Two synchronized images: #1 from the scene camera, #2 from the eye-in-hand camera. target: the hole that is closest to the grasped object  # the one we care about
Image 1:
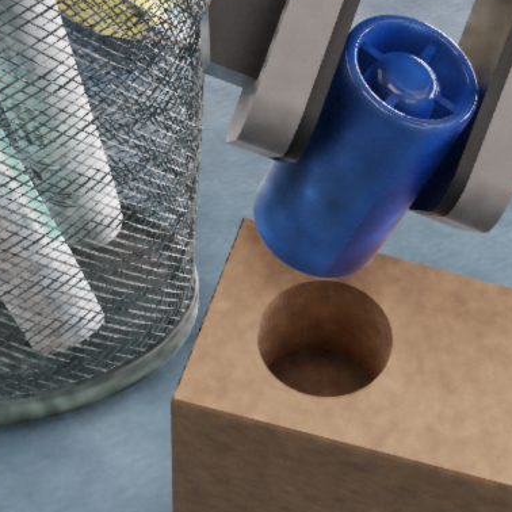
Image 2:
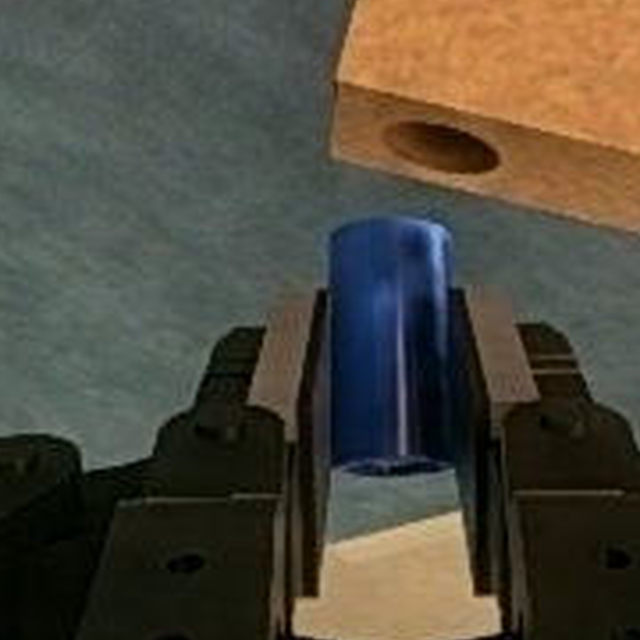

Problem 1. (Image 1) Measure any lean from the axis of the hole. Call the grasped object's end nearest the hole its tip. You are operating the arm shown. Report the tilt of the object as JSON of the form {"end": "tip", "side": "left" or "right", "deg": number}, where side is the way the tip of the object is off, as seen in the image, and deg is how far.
{"end": "tip", "side": "left", "deg": 15}

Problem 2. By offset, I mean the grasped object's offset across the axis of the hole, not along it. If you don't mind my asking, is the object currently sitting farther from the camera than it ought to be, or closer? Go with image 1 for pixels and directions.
farther

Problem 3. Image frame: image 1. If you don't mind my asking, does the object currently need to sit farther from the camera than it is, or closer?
closer

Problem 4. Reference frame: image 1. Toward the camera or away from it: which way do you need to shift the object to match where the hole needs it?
Toward

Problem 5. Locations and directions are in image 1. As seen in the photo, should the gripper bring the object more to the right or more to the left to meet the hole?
It should bring it more to the right.
